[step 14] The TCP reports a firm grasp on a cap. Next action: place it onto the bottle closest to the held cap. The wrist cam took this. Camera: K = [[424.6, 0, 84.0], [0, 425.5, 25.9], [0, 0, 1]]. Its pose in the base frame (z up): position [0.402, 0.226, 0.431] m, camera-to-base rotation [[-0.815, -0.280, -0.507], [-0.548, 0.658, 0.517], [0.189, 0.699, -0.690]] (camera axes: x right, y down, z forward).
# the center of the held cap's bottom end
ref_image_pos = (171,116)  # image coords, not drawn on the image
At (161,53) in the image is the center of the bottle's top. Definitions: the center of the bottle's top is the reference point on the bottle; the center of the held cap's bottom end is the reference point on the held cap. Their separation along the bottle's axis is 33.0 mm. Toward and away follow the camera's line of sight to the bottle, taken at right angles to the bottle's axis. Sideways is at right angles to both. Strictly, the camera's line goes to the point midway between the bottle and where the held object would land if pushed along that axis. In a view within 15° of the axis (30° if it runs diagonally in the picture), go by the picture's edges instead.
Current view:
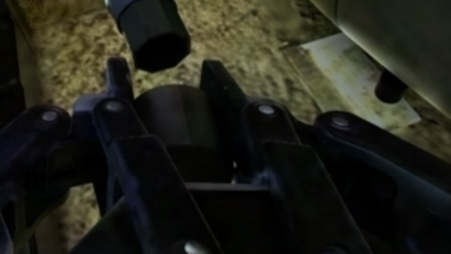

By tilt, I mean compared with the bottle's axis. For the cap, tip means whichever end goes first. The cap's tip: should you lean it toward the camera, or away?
toward
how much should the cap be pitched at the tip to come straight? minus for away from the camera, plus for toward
+14°
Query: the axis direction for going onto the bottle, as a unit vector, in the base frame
[0.00, 0.00, -1.00]
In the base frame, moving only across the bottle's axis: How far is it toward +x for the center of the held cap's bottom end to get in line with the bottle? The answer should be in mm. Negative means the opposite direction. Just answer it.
-9.1
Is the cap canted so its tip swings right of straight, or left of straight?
Right
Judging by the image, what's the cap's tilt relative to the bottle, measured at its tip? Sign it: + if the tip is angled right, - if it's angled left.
8°
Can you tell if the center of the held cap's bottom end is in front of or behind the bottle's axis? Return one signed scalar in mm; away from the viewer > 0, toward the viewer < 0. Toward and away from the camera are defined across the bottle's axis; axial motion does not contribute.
-7.0
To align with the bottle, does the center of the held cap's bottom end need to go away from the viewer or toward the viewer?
Away
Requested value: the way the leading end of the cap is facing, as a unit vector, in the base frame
[-0.28, 0.03, -0.96]
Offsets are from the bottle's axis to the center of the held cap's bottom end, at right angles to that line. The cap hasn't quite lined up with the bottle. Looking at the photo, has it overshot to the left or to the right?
It has overshot to the left.
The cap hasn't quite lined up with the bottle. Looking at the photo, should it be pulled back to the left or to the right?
It should be pulled back to the right.
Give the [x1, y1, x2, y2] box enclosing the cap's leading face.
[126, 83, 217, 146]
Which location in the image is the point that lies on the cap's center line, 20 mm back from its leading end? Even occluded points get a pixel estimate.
(179,164)
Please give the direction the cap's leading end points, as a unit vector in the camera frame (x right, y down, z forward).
[0.03, -0.58, 0.82]
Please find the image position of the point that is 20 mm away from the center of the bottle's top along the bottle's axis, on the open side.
(178,91)
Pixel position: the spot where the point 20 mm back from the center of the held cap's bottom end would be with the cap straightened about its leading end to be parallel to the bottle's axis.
(191,169)
